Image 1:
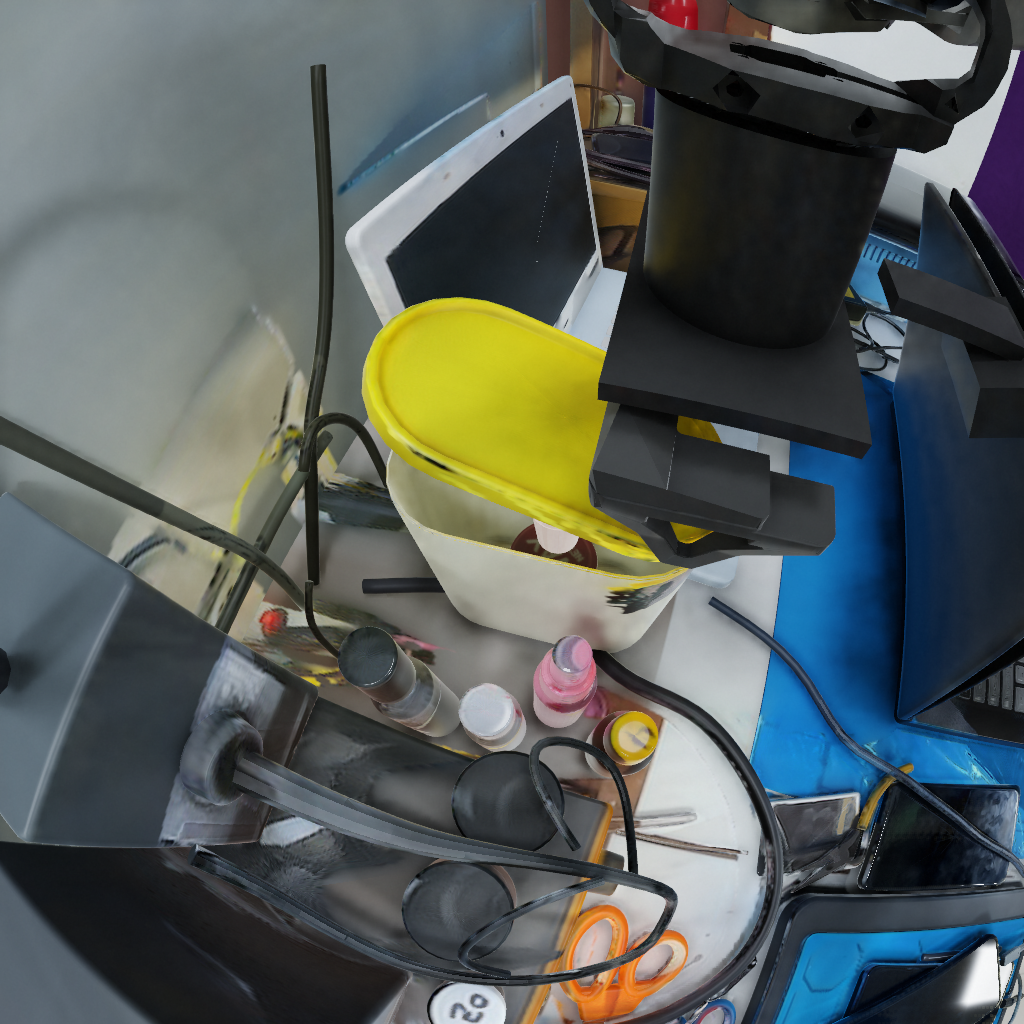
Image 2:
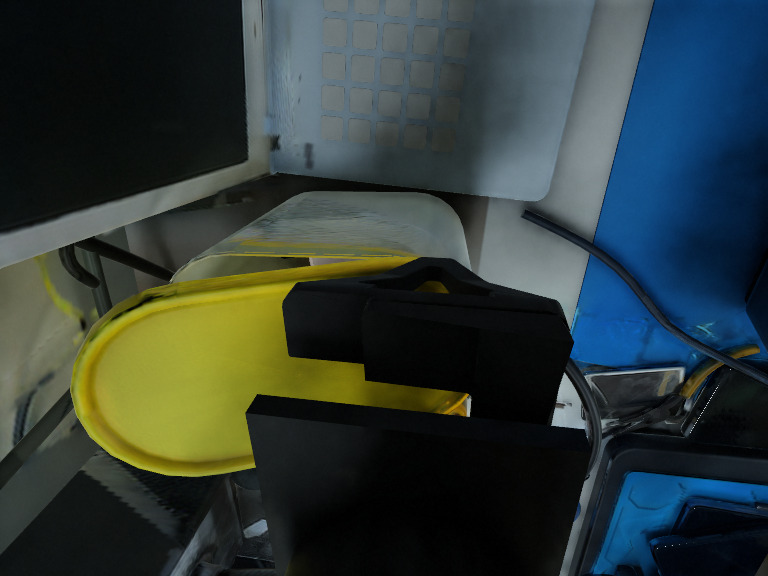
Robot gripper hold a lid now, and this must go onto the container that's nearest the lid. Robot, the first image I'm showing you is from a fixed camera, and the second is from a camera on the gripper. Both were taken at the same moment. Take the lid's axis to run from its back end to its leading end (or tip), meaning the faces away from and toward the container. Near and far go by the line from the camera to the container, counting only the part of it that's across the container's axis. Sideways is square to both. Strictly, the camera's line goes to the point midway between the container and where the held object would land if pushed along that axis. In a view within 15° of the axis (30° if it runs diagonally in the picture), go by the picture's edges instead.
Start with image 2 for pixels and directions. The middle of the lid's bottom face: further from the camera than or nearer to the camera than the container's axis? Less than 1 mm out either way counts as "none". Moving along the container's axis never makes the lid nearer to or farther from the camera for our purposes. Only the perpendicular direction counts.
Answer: nearer

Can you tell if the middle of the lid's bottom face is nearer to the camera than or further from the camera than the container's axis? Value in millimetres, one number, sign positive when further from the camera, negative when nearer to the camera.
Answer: -5

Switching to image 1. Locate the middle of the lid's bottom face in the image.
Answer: x=558, y=427

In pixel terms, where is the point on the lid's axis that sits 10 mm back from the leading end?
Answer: x=567, y=414

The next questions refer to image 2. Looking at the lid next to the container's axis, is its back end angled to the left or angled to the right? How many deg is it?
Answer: right, 20°

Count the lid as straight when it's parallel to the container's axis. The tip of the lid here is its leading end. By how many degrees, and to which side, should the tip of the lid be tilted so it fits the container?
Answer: 20° to the right

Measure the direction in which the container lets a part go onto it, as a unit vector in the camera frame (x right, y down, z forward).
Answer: [0.14, -0.43, 0.89]

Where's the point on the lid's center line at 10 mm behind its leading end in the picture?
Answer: x=301, y=377

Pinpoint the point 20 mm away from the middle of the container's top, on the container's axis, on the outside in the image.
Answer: x=305, y=355

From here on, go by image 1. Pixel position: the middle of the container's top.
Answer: x=551, y=478

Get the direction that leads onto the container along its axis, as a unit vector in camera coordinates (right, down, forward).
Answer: [0.05, 0.50, 0.86]

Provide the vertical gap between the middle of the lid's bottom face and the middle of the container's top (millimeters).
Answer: 32 mm

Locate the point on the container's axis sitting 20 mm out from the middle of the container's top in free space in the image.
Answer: x=551, y=452

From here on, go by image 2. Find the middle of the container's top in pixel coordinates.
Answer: x=317, y=332

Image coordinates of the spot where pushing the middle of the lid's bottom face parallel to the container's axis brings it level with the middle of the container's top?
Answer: x=319, y=325

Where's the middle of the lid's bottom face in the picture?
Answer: x=299, y=363

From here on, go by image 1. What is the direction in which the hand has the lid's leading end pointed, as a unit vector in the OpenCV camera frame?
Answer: [-0.30, 0.37, 0.88]

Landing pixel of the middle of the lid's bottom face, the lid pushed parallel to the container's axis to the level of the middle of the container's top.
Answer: x=556, y=471

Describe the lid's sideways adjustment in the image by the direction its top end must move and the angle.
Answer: Left, 21°

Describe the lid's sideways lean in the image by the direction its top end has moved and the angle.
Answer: Right, 21°
